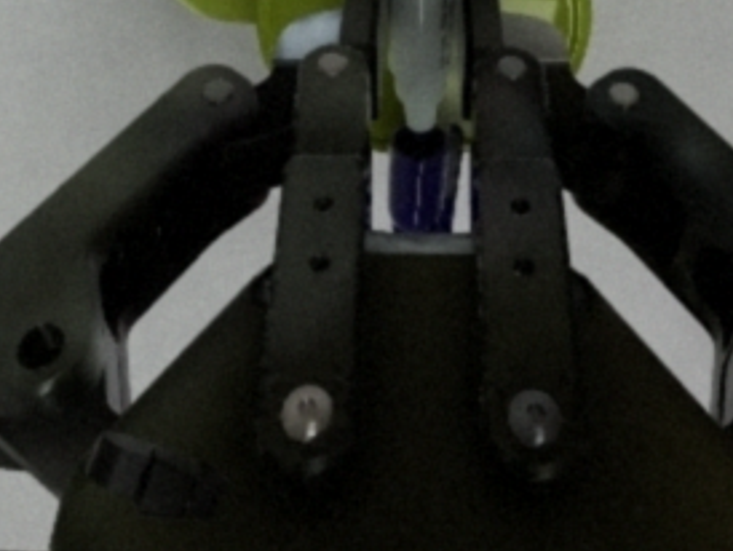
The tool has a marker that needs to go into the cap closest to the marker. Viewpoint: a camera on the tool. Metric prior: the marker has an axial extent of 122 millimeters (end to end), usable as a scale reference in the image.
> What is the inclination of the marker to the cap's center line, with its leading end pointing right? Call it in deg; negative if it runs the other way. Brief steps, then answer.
Leading end at [420, 139]
30 mm back along its center line: [420, 57]
If it were straight, that would be at [427, 42]
The difference has a component of 5.6 px left
At about 4.25 px/mm, that's 5.6 / 4.25 = 1.3 mm
Its rear end leans asin(1.3 / 30) = 2° that way, so its leading end points right
So: 2

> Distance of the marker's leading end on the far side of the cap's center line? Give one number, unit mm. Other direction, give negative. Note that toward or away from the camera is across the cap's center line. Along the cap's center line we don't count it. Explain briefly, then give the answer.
Leading end at [420, 139], cap at [419, 140]
Gap along the axis ≈ 1.7 mm
Pushed straight in, it lands at [420, 144]
Its miss has a component of 4.1 px toward the camera
Scale that way ≈ 2.66 px/mm
Offset = 4.1 / 2.66 = 1.5 mm
So: -1.5

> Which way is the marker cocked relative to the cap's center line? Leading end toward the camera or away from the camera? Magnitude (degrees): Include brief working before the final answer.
Leading end at [420, 139]
30 mm back along its center line: [420, 57]
If it were straight, that would be at [427, 42]
The difference has a component of 13.4 px toward the camera
At about 2.48 px/mm, that's 13.4 / 2.48 = 5.4 mm
Its rear end leans asin(5.4 / 30) = 10° that way, so its leading end points away from the camera
So: away, 10 degrees
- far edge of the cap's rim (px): [420, 123]
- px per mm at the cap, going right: 3.9
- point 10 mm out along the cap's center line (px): [421, 110]
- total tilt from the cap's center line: 11 degrees
